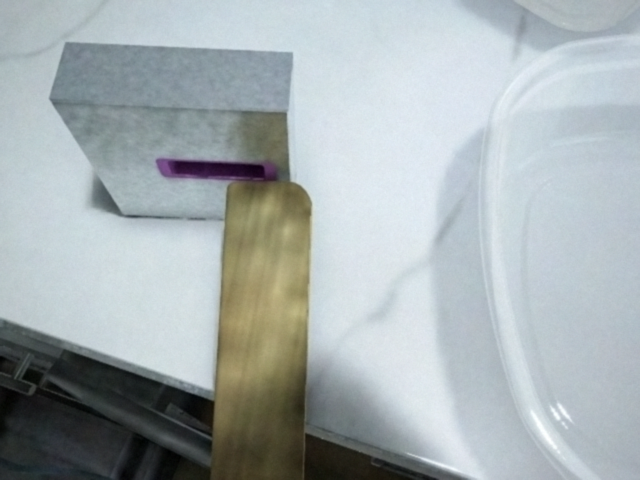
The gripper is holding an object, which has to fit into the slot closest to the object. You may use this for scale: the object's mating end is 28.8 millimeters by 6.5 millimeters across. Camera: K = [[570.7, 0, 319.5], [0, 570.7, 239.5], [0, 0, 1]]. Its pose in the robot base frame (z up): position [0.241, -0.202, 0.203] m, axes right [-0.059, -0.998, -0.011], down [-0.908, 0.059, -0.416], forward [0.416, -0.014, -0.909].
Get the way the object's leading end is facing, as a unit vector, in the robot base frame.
[0.99, -0.07, -0.09]
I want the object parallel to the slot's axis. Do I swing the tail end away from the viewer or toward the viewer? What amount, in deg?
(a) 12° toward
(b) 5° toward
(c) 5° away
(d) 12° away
c
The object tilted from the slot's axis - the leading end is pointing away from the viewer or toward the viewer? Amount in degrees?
Away, 5°
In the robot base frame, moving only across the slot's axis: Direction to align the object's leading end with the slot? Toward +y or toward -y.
+y
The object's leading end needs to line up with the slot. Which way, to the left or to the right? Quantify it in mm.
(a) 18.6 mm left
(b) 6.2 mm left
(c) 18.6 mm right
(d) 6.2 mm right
a
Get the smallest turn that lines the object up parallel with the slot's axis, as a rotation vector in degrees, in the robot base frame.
[0, -5, -1]
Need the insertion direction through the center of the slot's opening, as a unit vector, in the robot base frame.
[1.00, -0.10, 0.00]
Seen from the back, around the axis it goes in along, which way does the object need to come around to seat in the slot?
Counterclockwise
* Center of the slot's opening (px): [217, 170]
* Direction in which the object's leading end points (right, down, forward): [0.01, -0.87, 0.49]
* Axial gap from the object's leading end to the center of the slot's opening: 1.8 mm
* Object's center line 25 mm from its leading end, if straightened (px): [265, 251]
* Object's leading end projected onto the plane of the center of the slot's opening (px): [271, 179]
